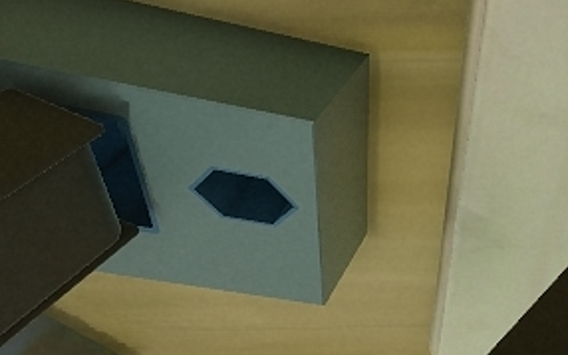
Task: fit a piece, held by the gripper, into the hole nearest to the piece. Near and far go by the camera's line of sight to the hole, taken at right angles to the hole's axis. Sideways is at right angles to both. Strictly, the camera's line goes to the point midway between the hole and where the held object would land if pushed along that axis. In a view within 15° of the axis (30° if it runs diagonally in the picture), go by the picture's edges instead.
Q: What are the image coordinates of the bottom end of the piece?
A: (86, 160)

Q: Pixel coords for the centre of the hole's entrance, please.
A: (84, 169)

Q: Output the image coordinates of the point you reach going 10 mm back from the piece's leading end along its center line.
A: (38, 193)

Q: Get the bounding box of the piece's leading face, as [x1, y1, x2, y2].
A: [17, 82, 146, 227]

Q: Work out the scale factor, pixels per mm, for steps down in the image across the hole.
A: 4.3

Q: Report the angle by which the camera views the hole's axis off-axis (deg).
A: 66

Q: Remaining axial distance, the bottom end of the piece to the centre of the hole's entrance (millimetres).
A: 2 mm

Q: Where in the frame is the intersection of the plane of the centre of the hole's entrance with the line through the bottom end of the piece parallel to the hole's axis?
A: (95, 152)

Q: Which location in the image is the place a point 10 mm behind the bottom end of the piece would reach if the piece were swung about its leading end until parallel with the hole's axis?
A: (46, 195)

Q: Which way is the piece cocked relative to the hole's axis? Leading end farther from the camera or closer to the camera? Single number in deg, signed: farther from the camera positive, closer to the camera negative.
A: -7

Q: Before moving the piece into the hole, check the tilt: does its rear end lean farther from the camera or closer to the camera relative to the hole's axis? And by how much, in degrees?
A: 7 deg farther

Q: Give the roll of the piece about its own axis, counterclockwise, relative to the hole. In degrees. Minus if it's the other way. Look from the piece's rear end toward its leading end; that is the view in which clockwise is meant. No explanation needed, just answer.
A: 0

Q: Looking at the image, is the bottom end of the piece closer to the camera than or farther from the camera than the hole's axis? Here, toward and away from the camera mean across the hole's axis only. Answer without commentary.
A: Closer

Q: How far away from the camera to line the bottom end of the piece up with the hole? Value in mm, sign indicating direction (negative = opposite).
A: 10

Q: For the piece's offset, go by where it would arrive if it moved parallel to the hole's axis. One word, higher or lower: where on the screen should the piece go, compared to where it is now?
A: lower

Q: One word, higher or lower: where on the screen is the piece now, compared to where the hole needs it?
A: higher

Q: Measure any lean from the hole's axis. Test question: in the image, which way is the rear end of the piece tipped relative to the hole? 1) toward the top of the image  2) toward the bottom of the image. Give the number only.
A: 1

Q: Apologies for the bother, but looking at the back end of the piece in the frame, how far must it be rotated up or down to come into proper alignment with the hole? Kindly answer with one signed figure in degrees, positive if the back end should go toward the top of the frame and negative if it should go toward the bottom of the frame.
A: -10°
